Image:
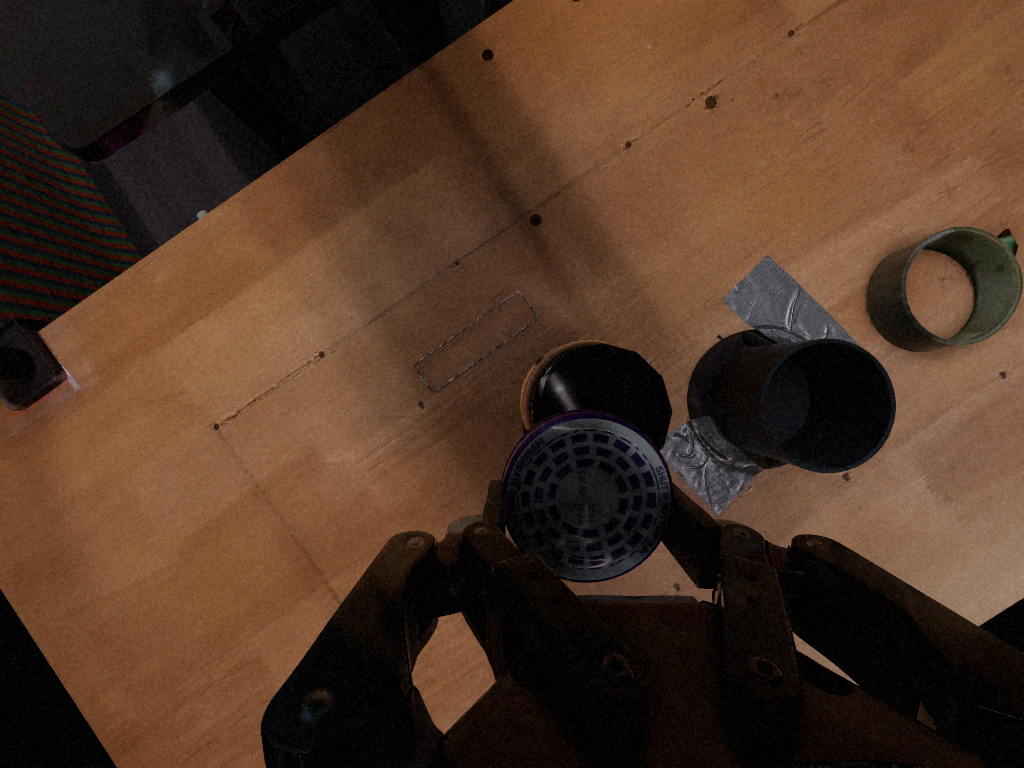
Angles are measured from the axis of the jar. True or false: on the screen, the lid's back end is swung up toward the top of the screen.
False

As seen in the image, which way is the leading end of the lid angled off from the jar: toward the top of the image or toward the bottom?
top

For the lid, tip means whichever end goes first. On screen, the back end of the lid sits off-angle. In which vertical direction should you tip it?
Up

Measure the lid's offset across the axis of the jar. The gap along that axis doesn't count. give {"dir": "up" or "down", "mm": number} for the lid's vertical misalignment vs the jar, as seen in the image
{"dir": "down", "mm": 31}

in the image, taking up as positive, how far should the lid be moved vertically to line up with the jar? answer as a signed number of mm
+31 mm

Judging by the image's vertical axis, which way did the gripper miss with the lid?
Down

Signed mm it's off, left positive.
10 mm

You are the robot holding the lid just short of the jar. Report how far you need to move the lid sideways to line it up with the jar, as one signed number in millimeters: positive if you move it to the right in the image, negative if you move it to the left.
+10 mm
